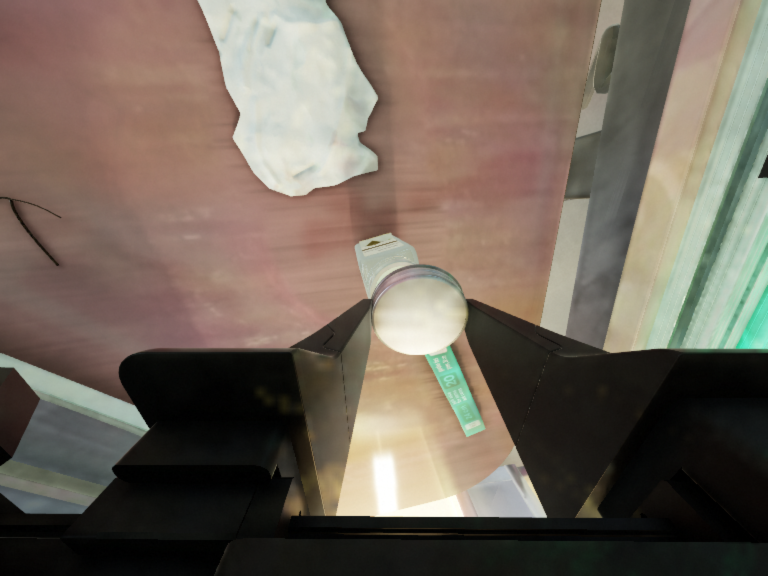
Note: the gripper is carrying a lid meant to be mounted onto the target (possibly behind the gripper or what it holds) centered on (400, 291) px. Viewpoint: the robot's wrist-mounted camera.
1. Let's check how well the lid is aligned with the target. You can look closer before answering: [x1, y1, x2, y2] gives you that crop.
[350, 200, 510, 360]
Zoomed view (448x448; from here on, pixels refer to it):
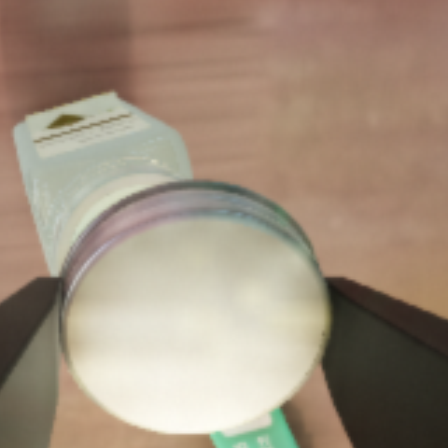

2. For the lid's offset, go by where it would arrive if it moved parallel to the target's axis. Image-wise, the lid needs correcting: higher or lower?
Lower

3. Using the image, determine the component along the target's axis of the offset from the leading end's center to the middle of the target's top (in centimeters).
3.49 cm

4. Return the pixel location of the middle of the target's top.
[141, 256]

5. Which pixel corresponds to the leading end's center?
[187, 299]

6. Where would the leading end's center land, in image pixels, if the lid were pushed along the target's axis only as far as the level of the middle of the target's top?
[141, 235]

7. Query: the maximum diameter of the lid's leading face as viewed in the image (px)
264 px

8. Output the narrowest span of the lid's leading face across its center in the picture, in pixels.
220 px

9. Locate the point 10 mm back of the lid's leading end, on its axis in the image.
[193, 333]

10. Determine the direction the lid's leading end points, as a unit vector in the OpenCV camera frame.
[0.02, -0.46, 0.89]

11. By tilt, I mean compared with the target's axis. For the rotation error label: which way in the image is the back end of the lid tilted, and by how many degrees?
Left, 10.4°

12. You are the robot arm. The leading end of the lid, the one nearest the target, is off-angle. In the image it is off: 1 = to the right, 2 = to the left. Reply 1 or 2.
1

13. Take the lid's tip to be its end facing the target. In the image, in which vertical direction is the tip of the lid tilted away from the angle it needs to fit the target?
Up

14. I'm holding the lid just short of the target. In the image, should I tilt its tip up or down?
Down
